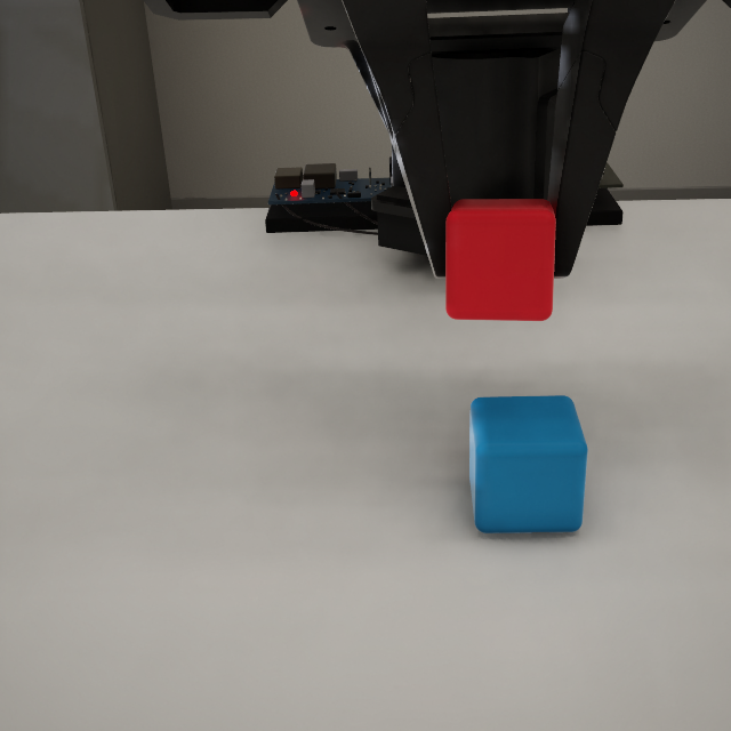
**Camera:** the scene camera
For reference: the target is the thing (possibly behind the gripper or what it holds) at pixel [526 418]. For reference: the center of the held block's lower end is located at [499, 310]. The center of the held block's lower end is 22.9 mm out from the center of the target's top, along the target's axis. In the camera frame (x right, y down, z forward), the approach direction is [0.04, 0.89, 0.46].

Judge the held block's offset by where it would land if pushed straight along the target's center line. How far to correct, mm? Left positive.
-7.5 mm

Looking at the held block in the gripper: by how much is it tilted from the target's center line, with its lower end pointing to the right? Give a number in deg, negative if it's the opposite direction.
0

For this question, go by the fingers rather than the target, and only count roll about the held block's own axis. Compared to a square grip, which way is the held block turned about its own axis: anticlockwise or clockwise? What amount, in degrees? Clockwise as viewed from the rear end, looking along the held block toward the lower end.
Clockwise, 6 deg

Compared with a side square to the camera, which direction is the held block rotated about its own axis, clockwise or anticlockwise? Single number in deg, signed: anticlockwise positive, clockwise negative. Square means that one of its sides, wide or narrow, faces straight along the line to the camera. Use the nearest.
-1

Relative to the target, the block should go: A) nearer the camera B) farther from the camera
A

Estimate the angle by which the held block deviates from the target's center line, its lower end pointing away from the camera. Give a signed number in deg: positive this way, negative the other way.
-12

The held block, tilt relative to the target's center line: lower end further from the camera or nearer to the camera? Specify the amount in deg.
Nearer, 12 deg

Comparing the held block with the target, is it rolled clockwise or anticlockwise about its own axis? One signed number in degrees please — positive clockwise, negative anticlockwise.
7

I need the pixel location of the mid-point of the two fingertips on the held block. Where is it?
[509, 277]

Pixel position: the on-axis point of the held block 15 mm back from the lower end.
[500, 250]

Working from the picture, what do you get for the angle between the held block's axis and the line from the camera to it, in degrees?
77 deg

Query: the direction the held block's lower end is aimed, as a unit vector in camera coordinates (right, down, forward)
[0.02, 0.96, 0.28]

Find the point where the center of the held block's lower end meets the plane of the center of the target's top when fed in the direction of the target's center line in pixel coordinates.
[497, 391]

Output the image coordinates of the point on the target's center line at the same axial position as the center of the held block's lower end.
[530, 334]
